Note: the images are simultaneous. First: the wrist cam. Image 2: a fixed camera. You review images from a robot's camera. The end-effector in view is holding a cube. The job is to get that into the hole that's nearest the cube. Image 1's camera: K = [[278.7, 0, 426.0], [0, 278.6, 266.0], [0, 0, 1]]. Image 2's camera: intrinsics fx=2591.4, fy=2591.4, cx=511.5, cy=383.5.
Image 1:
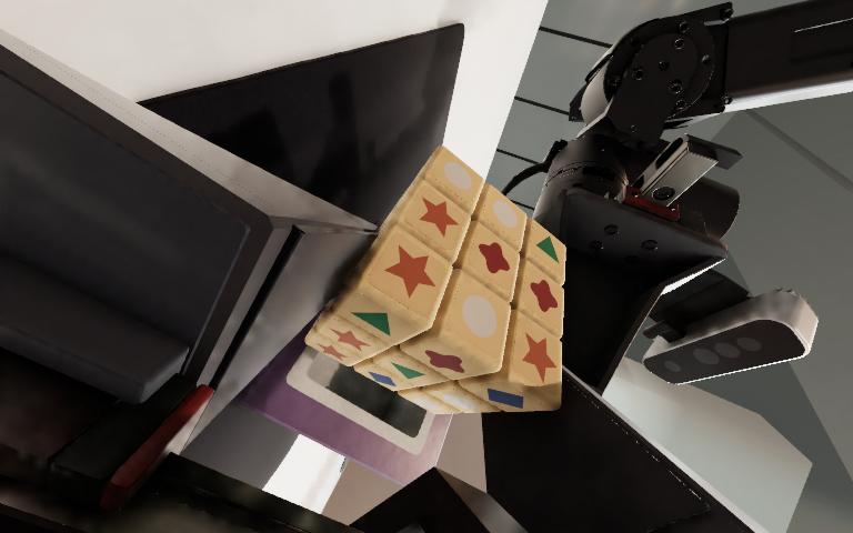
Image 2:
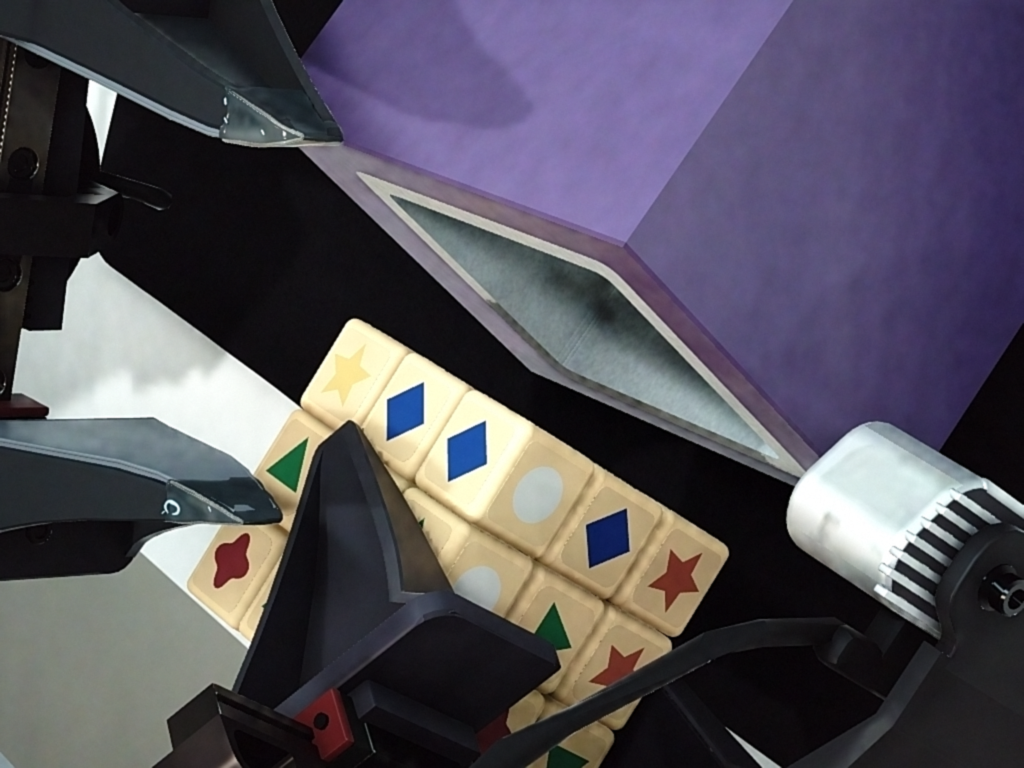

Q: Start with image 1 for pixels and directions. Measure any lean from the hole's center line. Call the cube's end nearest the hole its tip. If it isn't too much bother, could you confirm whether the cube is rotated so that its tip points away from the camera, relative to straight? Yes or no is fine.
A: Yes
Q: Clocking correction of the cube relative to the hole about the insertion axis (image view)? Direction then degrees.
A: CW 2 deg
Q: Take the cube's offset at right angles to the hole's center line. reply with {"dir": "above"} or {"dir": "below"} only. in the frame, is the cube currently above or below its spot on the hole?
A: {"dir": "above"}
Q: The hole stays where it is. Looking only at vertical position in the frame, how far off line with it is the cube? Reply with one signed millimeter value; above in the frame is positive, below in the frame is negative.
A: +12.7 mm
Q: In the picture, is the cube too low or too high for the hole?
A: It's too high in the picture.
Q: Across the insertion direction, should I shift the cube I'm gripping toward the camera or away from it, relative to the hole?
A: I should shift it away from the camera.
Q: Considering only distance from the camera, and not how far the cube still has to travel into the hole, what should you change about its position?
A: Move it farther from the camera
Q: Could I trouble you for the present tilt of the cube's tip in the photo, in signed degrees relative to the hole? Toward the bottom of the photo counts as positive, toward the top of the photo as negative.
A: +9°
